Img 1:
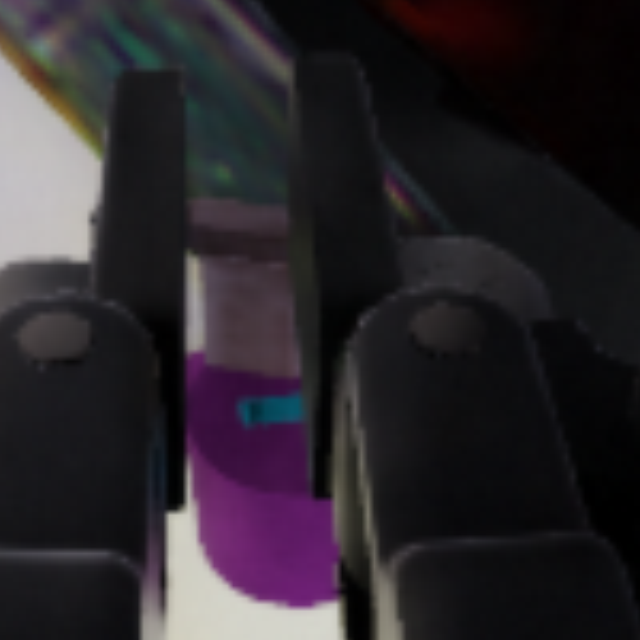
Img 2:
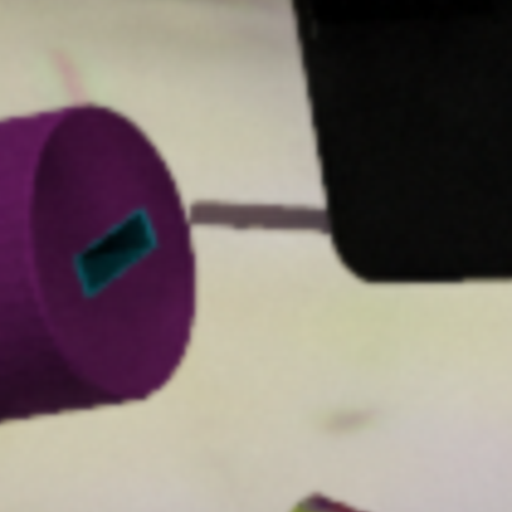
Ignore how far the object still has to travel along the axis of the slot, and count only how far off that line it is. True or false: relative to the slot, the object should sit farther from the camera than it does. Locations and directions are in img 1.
True
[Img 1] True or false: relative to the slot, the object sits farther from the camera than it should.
False
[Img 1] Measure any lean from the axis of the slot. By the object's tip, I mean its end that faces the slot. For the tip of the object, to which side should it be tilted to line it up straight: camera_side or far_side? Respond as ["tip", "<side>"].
["tip", "far_side"]
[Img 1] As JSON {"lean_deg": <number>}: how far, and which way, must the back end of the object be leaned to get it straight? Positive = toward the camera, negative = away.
{"lean_deg": 11}
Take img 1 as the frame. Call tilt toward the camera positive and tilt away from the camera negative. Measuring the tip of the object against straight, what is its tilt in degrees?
+11°
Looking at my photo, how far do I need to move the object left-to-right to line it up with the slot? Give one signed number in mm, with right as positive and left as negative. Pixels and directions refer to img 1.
+5 mm
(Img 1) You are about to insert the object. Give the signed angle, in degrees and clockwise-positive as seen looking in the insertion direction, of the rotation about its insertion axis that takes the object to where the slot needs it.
-24°
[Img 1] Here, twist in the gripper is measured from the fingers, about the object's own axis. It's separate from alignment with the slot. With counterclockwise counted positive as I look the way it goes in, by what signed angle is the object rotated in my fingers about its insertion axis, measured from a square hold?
-19°
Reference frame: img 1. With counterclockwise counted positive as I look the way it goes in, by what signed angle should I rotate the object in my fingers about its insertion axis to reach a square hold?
19°
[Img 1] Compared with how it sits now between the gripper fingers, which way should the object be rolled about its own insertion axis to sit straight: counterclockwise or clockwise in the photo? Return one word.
counterclockwise
